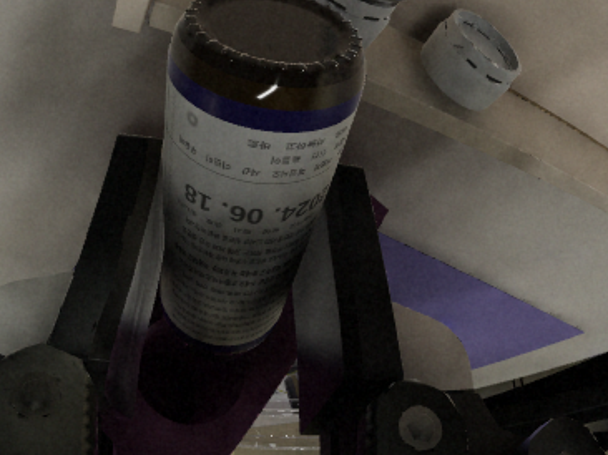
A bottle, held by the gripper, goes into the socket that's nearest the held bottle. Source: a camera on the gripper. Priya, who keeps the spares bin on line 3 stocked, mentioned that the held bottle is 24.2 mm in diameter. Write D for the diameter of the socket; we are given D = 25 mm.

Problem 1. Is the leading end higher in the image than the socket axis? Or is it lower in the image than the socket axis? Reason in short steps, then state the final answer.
Leading end at (216, 323), socket at (190, 367)
Gap along the axis ≈ 4.5 mm
Pushed straight in, it lands at (209, 329)
Its miss has a component of 39.9 px up in the image
Scale that way ≈ 4.34 px/mm
Offset = 39.9 / 4.34 = 9.2 mm
Answer: Higher
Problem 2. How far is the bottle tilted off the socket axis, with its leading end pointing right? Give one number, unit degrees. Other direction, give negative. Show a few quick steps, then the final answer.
Leading end at (216, 323)
50 mm back along its center line: (250, 149)
If it were straight, that would be at (332, 212)
The difference has a component of 73.8 px left
At about 6.73 px/mm, that's 73.8 / 6.73 = 11.0 mm
Its rear end leans asin(11.0 / 50) = 13° that way, so its leading end points right
Answer: +13
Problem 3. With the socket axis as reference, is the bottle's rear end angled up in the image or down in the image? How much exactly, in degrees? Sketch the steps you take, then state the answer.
Leading end at (216, 323)
50 mm back along its center line: (250, 149)
If it were straight, that would be at (332, 212)
The difference has a component of 55.6 px up in the image
At about 6.04 px/mm, that's 55.6 / 6.04 = 9.2 mm
Its rear end leans asin(9.2 / 50) = 11° that way, so its leading end points down in the image
Answer: Up, 11 degrees
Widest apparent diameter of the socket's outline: 115 px
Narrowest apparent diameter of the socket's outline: 107 px
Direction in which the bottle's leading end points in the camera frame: [-0.12, 0.66, 0.75]
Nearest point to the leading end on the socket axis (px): (196, 363)
